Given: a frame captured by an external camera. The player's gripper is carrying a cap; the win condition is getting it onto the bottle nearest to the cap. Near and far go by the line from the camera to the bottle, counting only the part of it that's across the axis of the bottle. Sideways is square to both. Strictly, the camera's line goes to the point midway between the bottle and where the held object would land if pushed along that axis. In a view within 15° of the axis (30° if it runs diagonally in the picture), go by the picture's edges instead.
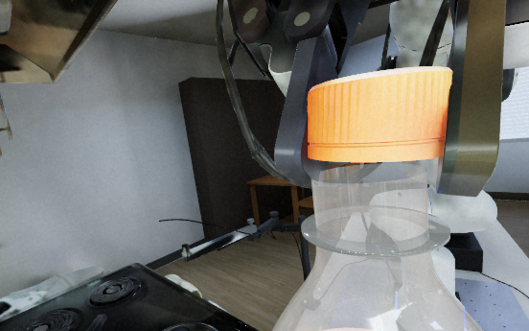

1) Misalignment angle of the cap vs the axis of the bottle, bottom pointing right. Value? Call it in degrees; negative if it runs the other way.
-4

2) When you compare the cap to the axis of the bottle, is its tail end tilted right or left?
right

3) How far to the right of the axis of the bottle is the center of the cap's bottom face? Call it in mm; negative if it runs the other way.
2

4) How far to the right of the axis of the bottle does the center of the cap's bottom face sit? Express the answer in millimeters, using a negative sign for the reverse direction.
2
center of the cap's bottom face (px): (370, 153)
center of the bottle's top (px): (366, 222)
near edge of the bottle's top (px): (367, 250)
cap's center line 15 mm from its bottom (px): (372, 88)
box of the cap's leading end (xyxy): [307, 147, 450, 162]
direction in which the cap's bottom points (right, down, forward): [0.08, 0.98, 0.20]
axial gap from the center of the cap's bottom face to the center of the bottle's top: 18 mm
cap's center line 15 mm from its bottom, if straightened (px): (367, 89)
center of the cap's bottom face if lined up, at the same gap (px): (363, 154)
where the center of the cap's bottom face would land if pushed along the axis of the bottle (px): (374, 222)
